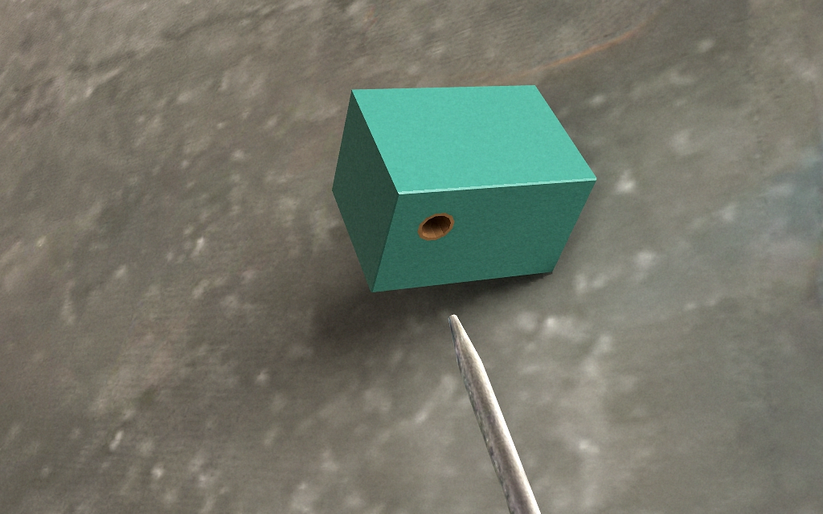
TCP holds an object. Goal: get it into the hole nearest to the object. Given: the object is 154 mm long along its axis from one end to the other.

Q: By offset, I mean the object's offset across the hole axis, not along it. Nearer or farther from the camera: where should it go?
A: farther
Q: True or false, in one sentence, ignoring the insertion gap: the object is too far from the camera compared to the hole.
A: False, it is not too far from the camera.
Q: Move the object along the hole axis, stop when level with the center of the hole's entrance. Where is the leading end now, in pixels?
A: (413, 230)
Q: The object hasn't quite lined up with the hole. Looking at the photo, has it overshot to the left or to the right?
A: It has overshot to the left.
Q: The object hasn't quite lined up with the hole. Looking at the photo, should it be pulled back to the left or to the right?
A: It should be pulled back to the right.
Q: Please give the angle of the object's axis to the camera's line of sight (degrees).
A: 49 degrees
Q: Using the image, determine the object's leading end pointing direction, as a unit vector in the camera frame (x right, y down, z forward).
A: [-0.23, -0.66, 0.71]
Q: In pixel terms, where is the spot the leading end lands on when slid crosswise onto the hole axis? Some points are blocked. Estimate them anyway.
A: (476, 313)
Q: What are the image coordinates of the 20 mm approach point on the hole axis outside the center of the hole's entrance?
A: (465, 289)
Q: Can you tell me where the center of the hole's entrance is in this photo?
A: (436, 226)
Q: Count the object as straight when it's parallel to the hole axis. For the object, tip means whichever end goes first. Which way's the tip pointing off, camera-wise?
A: Away from the camera.
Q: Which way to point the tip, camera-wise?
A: Toward the camera.
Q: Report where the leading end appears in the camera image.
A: (452, 317)
